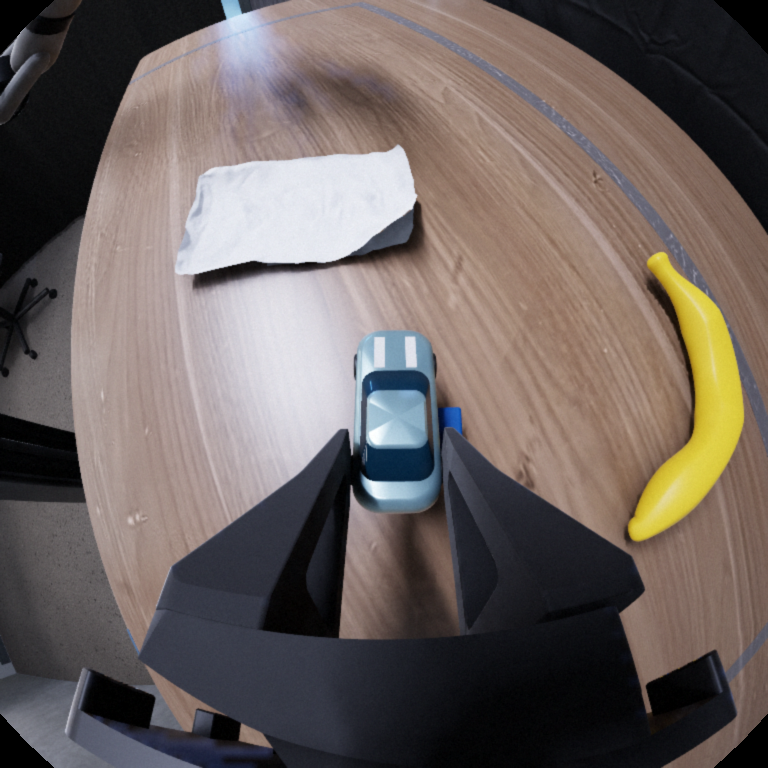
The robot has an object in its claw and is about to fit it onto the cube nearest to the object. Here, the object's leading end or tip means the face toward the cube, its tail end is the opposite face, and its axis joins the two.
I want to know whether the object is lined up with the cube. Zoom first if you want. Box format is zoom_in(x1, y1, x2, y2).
zoom_in(270, 320, 480, 530)
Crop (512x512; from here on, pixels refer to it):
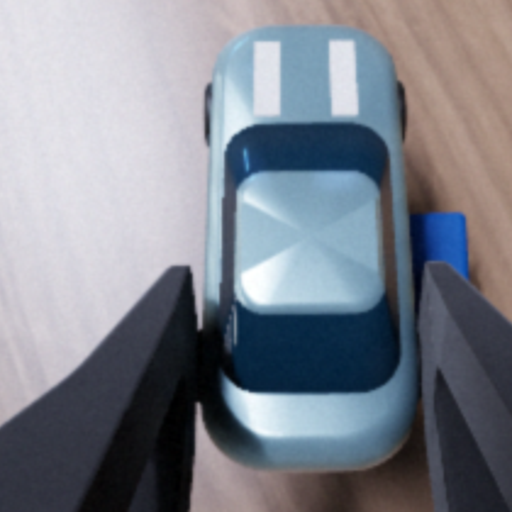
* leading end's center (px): [306, 246]
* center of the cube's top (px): [397, 285]
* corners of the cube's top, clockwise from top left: [319, 213], [467, 209], [475, 358], [323, 364]
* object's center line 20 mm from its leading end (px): [308, 192]
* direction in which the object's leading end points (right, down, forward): [0.02, 0.47, 0.88]
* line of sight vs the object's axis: 22.0°
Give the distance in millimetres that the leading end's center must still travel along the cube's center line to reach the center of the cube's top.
Hard to tell when looking along the axis: about 0 to 16 mm. A side view would settle it.
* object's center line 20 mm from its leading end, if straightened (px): [307, 222]
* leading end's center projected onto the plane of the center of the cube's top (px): [306, 255]
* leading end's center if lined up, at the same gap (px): [404, 278]
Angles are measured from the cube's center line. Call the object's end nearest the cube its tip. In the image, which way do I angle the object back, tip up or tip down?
Tip up
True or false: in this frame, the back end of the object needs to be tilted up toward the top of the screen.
False
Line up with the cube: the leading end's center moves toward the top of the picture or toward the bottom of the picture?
down
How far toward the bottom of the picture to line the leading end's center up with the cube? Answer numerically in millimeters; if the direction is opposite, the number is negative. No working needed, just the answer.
5.4
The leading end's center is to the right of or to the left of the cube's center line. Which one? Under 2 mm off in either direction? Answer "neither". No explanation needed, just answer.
left
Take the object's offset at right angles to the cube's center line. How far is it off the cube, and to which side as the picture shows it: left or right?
15.5 mm to the left
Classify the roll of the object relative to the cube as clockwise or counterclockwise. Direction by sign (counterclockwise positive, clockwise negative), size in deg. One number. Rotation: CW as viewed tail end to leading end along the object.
-0.6
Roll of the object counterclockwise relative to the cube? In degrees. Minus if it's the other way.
-0.6
